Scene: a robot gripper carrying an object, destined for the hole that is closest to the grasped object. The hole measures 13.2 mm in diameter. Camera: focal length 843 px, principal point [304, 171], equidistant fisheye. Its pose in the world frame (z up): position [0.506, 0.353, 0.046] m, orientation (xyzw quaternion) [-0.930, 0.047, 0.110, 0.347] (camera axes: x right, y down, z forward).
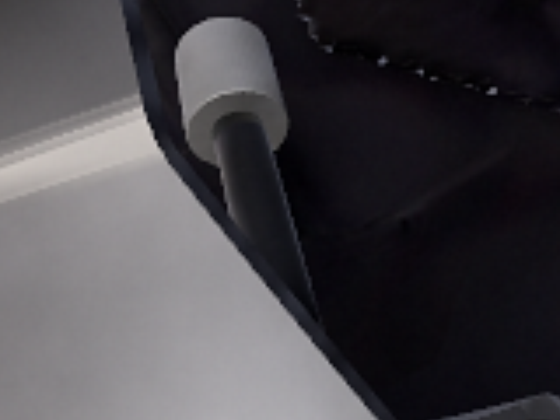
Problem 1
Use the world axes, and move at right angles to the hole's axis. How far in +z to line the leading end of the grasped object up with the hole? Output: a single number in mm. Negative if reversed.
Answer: -9.1
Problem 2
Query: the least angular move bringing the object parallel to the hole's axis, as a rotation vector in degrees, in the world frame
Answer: [0, 0, -1]
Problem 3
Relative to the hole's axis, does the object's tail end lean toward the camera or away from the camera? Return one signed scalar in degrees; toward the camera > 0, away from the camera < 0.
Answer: 1
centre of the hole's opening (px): [237, 130]
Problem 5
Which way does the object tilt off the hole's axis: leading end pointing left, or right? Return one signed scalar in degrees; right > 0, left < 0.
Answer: -1
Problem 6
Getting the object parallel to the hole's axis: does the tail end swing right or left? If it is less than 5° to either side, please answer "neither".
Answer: neither
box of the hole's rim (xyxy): [211, 110, 263, 149]
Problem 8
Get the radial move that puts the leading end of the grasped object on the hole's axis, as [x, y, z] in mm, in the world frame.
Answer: [-1.6, -0.3, -9.1]
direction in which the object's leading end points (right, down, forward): [-0.22, -0.70, 0.68]
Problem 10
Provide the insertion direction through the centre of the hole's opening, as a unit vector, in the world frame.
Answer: [-0.20, 0.98, 0.00]
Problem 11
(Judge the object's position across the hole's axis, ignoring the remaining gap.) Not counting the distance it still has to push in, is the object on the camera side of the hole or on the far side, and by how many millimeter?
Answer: On the camera side, 9.2 mm.
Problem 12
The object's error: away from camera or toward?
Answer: Toward the camera.
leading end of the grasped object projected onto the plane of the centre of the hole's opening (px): [233, 103]
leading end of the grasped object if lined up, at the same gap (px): [245, 168]
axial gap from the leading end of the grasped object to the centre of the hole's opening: 13.3 mm
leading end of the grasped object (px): [241, 140]
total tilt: 1°
